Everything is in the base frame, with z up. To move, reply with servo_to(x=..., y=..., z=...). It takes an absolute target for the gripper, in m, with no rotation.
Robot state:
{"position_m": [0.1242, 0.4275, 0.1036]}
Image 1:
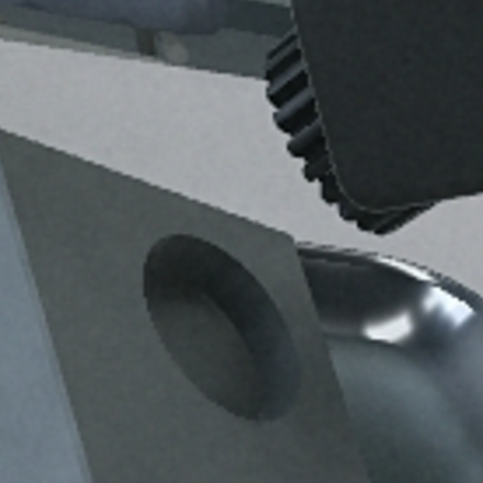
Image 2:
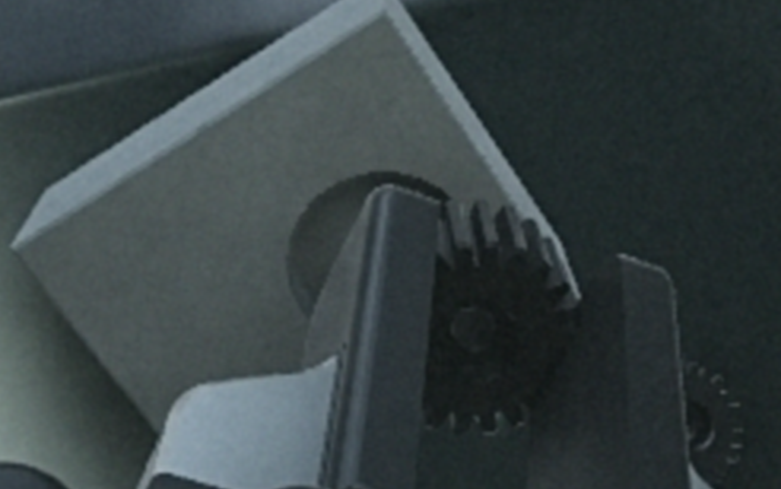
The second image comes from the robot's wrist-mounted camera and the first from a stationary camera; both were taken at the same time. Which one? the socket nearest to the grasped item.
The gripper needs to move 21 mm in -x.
servo_to(x=0.1032, y=0.4275, z=0.1036)
